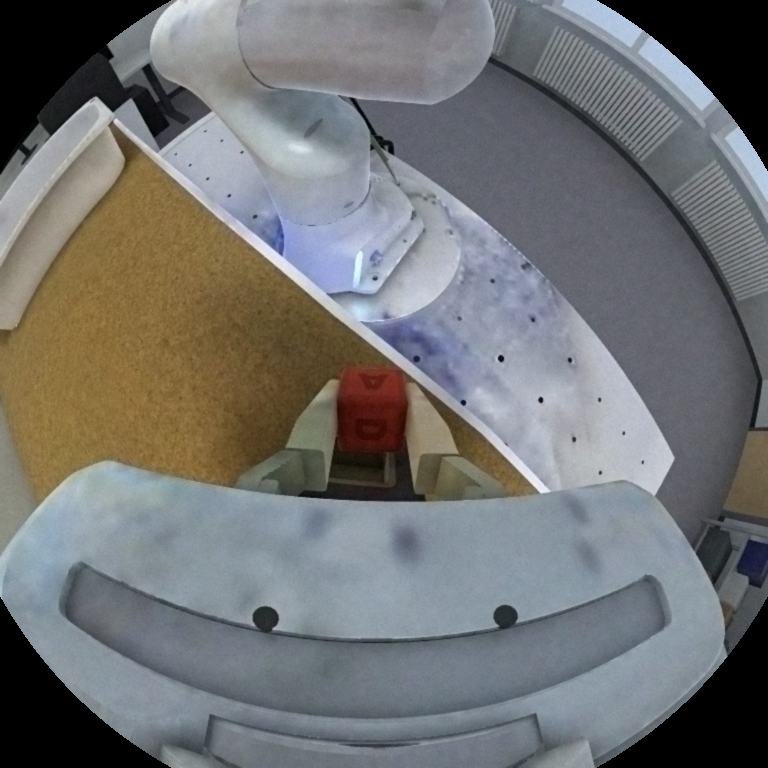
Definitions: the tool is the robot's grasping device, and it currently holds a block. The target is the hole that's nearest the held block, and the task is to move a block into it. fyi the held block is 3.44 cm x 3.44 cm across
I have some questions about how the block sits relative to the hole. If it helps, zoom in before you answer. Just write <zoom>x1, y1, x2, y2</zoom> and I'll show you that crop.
<zoom>320, 370, 490, 540</zoom>
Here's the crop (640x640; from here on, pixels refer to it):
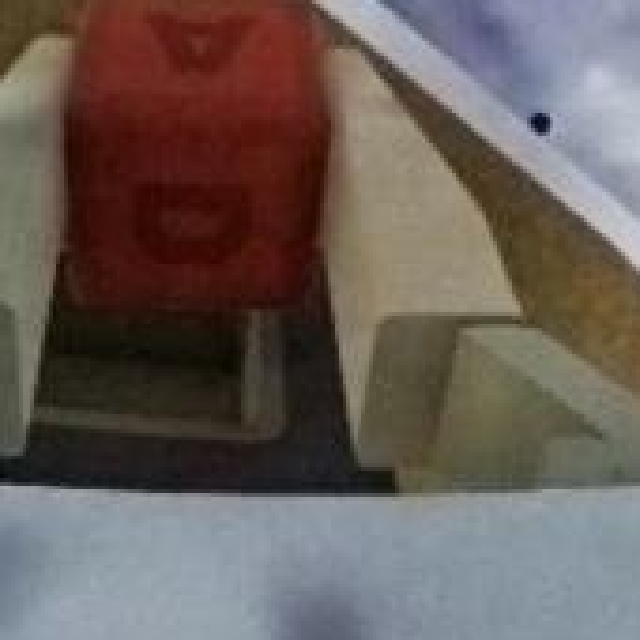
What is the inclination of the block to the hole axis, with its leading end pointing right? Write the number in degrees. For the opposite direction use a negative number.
3
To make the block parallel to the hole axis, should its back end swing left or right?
right
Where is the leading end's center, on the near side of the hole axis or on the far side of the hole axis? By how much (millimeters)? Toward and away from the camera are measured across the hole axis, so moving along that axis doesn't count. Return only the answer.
far side, 12 mm
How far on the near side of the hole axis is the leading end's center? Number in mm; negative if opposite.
-12
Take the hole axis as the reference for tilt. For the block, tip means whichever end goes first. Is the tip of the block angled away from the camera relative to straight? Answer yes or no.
yes
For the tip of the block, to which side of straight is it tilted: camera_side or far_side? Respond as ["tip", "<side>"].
["tip", "far_side"]
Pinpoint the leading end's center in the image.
(191, 241)
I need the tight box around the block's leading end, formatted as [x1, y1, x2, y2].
[72, 172, 307, 319]
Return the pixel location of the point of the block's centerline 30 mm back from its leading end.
(198, 71)
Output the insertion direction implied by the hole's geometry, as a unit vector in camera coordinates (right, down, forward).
[-0.11, 0.93, 0.35]
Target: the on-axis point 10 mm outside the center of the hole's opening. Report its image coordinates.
(126, 271)
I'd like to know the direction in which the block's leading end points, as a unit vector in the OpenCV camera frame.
[-0.06, 0.86, 0.50]
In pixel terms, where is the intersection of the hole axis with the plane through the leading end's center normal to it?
(126, 277)
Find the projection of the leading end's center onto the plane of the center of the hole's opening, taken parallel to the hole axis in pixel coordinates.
(186, 289)
